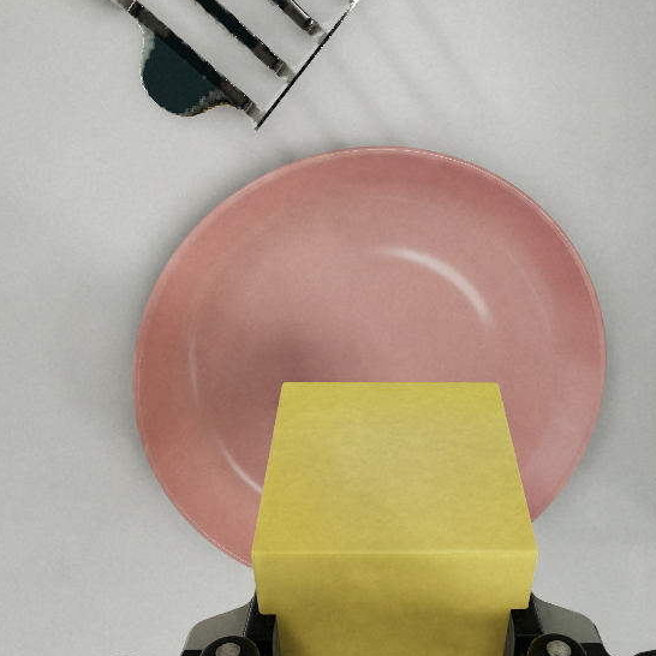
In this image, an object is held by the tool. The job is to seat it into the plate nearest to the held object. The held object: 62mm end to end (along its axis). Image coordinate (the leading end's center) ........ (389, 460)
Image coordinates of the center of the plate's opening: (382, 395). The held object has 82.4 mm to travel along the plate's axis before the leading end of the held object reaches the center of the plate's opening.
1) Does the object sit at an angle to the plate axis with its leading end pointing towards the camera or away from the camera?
towards

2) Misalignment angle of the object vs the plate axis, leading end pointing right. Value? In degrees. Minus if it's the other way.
12

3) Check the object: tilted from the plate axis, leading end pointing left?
no

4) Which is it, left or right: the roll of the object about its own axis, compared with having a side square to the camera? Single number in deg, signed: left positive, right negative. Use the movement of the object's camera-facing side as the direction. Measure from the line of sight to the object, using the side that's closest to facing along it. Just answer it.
-2

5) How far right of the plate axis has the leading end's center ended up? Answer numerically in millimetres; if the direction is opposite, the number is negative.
-5.4

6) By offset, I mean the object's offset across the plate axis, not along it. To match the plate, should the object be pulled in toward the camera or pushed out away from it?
Pushed out

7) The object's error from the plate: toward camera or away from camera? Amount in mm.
Toward camera, 15.6 mm.
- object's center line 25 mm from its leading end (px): (390, 522)
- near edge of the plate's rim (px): (300, 168)
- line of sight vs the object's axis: 42 degrees
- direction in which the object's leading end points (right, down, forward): [-0.03, -0.57, 0.82]
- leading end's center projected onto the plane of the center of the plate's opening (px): (357, 366)
